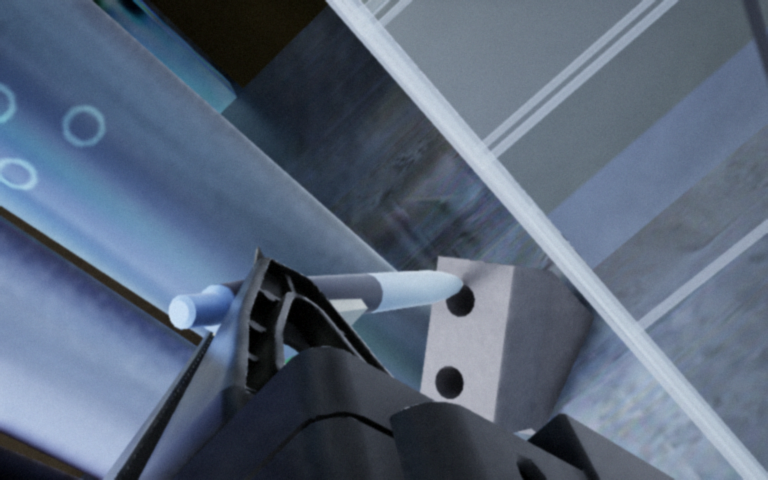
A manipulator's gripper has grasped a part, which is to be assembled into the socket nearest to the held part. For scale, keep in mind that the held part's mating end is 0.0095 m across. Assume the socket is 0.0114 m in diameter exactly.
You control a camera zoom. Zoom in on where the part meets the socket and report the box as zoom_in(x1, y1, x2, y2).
zoom_in(400, 250, 500, 350)
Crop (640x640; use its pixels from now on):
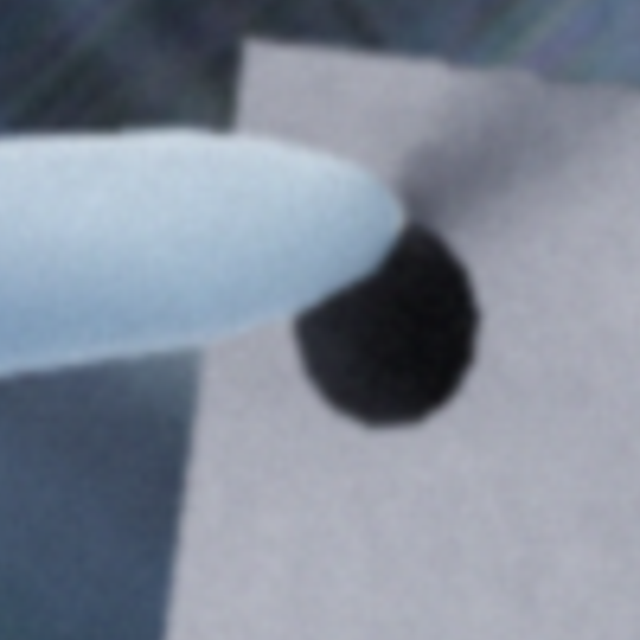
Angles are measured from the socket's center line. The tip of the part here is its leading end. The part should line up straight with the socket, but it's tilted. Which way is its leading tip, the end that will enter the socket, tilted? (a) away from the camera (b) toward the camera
a
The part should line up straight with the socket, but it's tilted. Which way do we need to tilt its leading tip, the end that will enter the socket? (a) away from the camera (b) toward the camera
b
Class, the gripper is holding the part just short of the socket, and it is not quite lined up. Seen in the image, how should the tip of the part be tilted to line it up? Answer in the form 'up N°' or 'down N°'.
down 4°
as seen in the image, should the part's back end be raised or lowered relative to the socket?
it should be raised.
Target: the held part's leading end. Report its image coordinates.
(381, 217)
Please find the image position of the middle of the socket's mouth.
(385, 323)
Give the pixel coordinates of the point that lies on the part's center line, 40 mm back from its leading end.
(89, 245)
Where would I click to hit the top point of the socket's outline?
(392, 217)
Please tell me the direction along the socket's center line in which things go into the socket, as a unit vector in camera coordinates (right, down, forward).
[0.57, 0.09, 0.81]
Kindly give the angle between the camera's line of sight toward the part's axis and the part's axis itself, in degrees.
20°
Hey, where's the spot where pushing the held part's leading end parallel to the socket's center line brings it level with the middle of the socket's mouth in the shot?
(391, 218)
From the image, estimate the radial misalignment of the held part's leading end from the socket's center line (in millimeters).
5.6 mm
